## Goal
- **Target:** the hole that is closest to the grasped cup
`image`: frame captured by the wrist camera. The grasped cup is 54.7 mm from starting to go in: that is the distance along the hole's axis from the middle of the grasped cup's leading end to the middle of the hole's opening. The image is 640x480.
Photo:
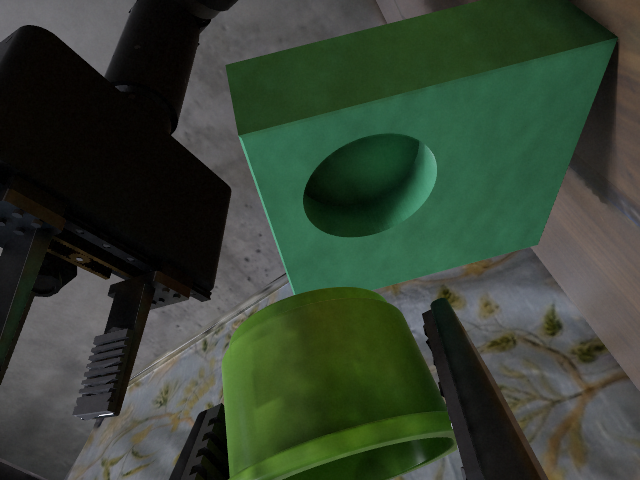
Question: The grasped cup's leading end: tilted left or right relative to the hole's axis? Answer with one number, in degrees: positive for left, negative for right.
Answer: 1
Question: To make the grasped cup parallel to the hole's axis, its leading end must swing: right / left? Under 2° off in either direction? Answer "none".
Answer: none
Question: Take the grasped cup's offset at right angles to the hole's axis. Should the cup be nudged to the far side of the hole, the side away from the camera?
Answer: Yes
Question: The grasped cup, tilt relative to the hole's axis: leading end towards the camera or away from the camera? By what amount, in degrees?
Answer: Towards, 4°
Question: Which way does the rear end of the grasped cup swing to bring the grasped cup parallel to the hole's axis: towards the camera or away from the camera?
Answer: Towards
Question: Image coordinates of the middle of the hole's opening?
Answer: (370, 191)
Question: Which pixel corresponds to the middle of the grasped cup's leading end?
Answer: (311, 330)
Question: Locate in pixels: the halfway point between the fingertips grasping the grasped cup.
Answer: (339, 399)
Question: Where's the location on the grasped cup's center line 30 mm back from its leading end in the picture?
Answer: (348, 469)
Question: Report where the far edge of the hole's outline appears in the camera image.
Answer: (380, 232)
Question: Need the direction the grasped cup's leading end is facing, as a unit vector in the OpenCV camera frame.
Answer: [-0.25, -0.78, 0.57]
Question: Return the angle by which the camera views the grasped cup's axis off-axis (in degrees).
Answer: 66°
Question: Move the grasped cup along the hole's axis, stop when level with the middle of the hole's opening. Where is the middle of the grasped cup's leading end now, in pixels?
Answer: (273, 175)
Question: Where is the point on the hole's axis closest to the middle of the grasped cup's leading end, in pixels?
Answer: (431, 331)
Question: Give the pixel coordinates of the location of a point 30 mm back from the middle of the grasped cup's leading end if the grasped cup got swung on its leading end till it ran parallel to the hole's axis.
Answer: (344, 468)
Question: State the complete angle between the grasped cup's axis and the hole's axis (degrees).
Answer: 4°
